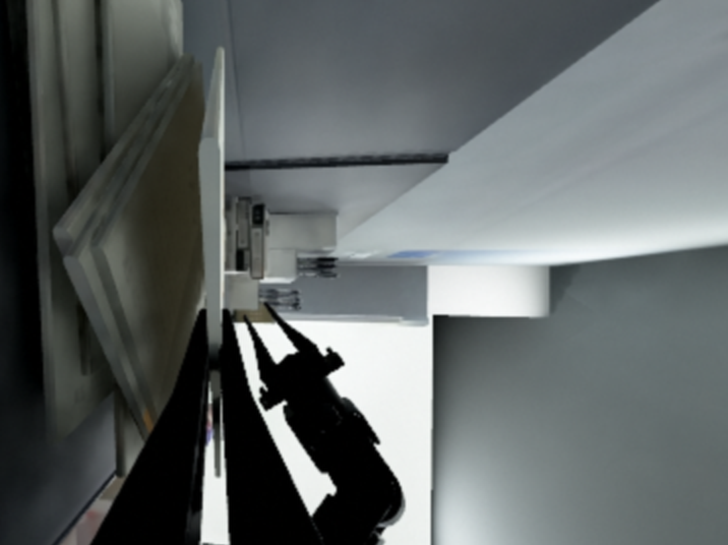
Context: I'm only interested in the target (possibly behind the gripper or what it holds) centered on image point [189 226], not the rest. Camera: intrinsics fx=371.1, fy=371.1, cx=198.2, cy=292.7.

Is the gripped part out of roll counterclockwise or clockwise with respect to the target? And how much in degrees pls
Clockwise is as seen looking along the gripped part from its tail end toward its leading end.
5 degrees clockwise
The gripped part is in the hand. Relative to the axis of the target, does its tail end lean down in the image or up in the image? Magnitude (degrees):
0 degrees
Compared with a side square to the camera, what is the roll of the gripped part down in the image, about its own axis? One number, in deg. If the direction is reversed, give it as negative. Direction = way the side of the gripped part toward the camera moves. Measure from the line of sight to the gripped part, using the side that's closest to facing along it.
27
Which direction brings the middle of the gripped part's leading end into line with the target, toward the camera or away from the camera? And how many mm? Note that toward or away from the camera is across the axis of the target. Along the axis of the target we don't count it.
Unclear from this view: somewhere between 12 mm toward and 12 mm away. I'd look again from closer, or from another side.
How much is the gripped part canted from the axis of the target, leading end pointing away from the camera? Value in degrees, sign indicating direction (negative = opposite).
-5
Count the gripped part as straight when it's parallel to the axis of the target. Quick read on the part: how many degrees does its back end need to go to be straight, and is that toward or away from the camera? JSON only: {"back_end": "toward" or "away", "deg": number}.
{"back_end": "toward", "deg": 5}
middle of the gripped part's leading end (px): (215, 222)
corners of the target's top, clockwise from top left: (201, 59), (214, 219), (171, 454), (102, 248)
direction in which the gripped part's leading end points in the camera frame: [-1.00, 0.01, 0.08]
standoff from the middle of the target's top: 15 mm
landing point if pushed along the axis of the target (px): (187, 222)
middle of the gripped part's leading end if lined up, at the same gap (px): (217, 225)
